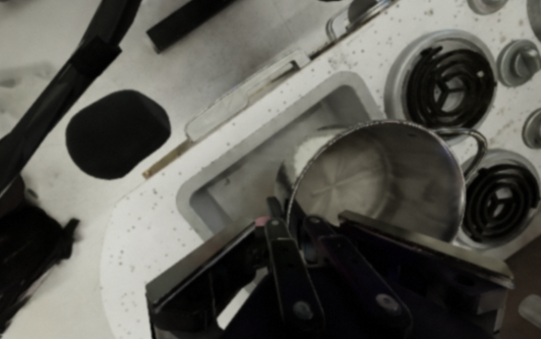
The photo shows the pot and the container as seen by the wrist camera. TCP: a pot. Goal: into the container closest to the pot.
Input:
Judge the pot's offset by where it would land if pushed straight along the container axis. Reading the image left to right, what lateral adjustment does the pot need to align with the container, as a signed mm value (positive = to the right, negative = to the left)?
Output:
-8.7 mm
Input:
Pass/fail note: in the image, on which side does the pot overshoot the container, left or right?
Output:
Right
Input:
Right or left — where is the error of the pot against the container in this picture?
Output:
Right
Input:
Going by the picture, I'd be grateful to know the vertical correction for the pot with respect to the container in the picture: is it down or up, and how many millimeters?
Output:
Down, 25.9 mm
